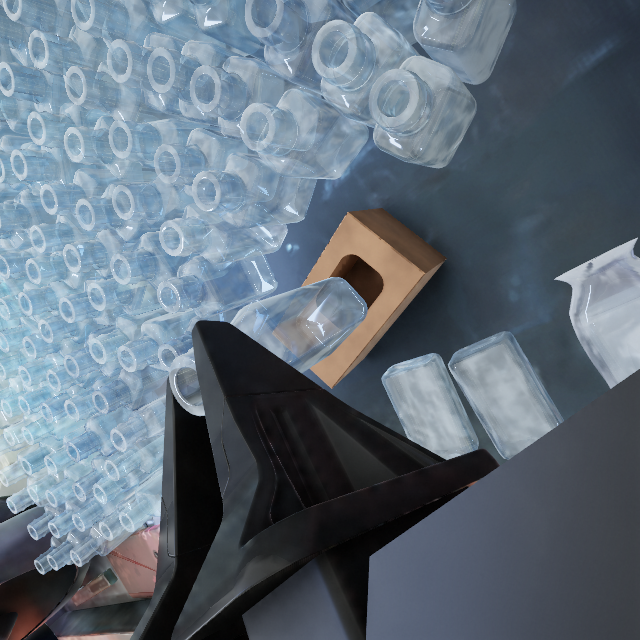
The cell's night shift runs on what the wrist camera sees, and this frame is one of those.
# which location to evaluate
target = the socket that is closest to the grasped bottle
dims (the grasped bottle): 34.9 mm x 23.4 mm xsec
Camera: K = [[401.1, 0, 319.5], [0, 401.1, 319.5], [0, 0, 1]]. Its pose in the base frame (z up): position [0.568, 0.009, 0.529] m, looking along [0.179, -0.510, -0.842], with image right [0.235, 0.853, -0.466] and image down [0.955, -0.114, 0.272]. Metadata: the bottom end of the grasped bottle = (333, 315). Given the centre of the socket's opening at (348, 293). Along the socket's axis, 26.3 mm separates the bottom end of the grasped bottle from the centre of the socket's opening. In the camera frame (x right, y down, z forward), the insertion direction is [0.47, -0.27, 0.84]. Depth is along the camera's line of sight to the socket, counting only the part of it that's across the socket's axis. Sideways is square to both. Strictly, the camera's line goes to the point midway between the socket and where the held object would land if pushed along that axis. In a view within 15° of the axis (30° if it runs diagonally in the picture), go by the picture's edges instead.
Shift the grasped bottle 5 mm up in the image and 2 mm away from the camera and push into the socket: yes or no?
No. Tilt the grasped bottle's back end 2° down in the image, pivoting on its leading end. Roll it 6° counterclockwise, as seen from its back end. Then make that move, and guide it straight in.

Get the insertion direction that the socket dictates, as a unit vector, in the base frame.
[0.00, 0.00, -1.00]

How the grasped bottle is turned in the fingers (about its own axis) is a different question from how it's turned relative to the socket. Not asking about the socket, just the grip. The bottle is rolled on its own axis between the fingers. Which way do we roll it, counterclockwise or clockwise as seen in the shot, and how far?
Counterclockwise, 4°

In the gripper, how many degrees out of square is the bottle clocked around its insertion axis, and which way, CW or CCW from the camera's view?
4° CW

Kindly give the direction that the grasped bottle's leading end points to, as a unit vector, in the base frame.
[0.03, 0.04, -1.00]

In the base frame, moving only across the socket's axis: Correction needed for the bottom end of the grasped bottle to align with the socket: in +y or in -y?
-y

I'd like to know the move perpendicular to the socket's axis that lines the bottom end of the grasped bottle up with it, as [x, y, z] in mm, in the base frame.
[-4.6, -3.4, 0.0]

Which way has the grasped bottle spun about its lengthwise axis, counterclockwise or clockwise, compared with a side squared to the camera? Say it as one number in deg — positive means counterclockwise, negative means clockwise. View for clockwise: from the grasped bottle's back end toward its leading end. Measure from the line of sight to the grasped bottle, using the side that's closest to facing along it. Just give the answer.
19
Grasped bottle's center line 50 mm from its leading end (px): (261, 351)
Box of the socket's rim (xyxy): [316, 254, 383, 330]
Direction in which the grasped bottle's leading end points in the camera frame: [0.51, -0.25, 0.83]
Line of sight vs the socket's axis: 27°
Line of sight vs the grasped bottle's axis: 32°
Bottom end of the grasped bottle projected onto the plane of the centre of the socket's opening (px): (356, 301)
